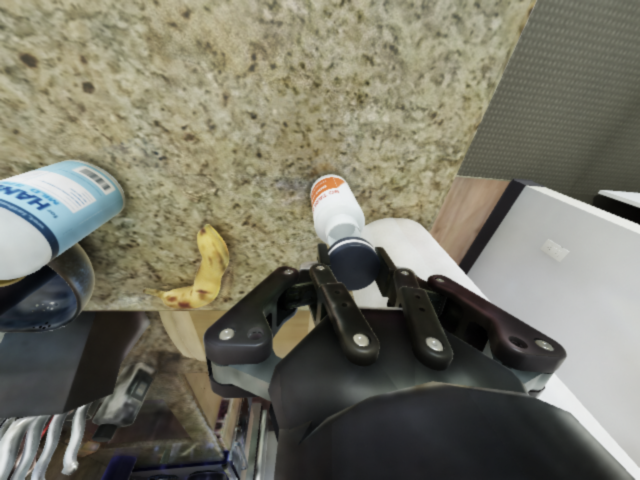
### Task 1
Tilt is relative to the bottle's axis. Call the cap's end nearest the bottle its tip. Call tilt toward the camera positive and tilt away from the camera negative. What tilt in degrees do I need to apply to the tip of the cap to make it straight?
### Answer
+10°
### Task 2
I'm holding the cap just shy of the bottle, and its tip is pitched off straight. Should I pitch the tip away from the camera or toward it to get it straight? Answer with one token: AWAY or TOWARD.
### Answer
TOWARD
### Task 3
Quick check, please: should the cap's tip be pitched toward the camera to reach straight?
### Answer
Yes
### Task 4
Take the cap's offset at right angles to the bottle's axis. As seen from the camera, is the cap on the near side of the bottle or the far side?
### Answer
near
